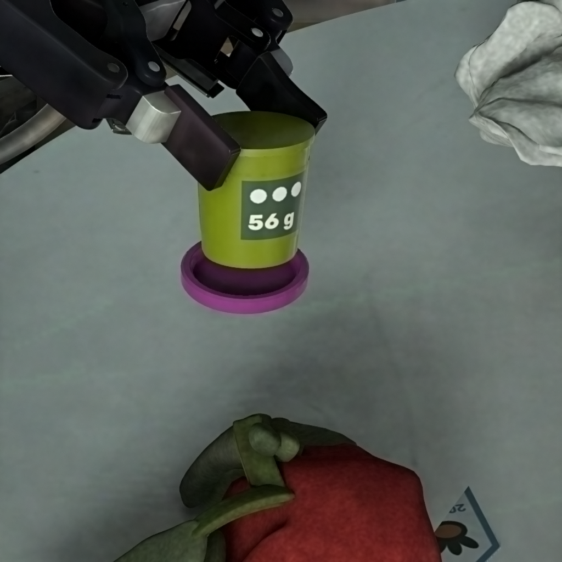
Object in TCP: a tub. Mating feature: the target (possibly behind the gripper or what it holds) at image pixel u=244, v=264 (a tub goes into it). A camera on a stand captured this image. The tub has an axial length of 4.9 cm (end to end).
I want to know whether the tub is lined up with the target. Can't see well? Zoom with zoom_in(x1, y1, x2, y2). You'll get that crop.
zoom_in(120, 80, 400, 360)
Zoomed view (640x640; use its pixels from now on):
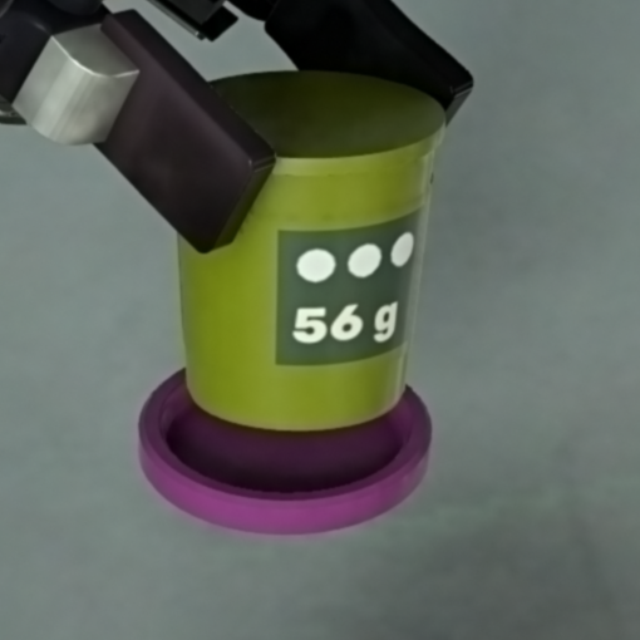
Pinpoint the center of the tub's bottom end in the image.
(295, 391)
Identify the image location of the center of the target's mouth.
(285, 421)
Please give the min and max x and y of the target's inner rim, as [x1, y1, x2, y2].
[162, 354, 407, 490]
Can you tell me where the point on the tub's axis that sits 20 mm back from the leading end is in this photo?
(297, 281)
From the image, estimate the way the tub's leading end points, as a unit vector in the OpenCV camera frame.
[-0.02, 0.93, 0.38]
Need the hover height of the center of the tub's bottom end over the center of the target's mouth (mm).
6.9
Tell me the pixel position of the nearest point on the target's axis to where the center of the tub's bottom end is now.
(285, 387)
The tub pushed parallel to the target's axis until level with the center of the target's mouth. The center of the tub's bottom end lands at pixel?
(295, 425)
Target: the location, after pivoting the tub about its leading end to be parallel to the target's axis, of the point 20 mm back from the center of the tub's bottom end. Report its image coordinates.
(297, 292)
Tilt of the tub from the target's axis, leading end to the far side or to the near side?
Near side
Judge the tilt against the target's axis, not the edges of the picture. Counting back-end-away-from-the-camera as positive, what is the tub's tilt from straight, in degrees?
12 degrees
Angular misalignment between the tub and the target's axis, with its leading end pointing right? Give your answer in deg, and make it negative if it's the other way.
0
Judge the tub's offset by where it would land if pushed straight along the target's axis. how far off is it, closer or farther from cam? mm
closer, 1.3 mm
